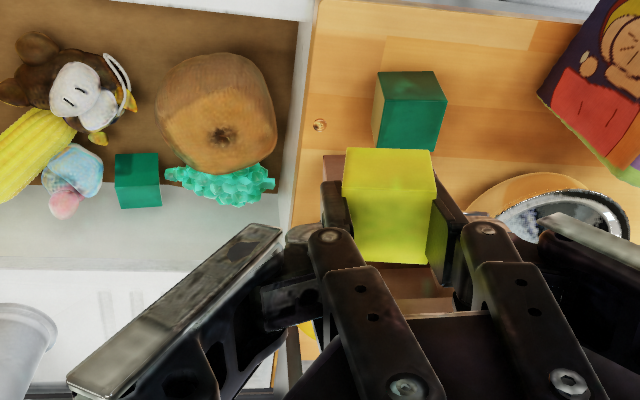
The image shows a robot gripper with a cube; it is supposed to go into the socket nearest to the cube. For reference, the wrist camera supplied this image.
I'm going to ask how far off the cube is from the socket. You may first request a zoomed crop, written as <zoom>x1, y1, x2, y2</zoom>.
<zoom>260, 110, 520, 370</zoom>
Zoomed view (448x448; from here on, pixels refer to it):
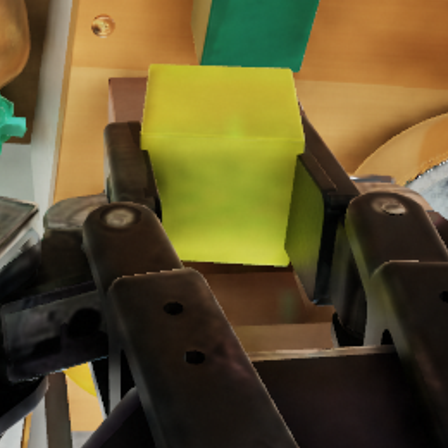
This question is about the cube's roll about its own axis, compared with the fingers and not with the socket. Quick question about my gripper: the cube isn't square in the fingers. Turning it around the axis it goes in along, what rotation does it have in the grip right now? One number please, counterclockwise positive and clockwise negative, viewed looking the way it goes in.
-9.4°
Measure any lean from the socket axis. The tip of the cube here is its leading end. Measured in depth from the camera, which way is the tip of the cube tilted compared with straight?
Toward the camera
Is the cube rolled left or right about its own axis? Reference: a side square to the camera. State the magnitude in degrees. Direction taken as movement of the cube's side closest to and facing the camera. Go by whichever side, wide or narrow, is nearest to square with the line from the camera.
Right, 2.4°
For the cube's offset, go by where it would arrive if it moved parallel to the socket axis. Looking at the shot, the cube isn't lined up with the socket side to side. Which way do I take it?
Right
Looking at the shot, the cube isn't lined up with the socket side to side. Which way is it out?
Left
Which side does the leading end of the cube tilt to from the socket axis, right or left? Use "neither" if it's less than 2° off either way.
neither
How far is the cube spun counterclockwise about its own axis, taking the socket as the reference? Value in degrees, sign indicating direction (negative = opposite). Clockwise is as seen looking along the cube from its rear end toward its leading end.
-9.3
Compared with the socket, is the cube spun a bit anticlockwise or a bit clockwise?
clockwise
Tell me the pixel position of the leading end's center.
(212, 219)
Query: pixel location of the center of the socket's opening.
(244, 269)
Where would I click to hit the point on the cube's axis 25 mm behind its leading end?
(219, 118)
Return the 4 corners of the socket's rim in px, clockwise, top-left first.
(159, 223), (302, 218), (343, 322), (177, 328)
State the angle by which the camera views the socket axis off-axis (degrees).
48.1°
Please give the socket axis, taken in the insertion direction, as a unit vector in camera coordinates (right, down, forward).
[0.00, 0.82, 0.57]
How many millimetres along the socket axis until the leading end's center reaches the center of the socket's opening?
13.2 mm
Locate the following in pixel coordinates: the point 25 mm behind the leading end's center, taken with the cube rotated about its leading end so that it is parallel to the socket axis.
(222, 121)
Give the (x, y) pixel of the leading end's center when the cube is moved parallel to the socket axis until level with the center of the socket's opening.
(208, 265)
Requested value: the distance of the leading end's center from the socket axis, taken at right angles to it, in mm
8.0 mm
